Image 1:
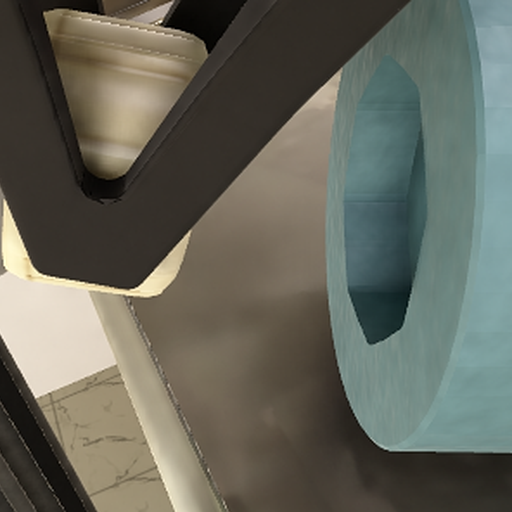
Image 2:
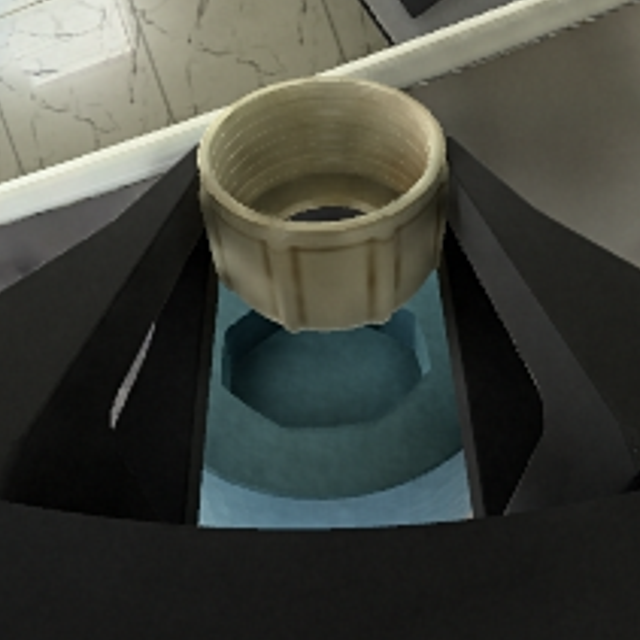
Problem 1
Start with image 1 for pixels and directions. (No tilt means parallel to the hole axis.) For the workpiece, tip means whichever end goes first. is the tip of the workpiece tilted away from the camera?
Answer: yes
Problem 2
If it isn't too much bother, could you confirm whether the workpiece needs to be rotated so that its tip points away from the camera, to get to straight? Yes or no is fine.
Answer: No
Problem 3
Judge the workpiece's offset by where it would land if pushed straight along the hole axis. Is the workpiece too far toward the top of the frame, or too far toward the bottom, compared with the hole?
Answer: Too far toward the top
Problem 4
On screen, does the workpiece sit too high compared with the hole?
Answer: Yes
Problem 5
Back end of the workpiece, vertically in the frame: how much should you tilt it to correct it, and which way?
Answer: 9.2°, down
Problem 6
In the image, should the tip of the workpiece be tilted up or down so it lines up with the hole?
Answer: up
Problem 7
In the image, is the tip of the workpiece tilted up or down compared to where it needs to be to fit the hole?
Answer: down
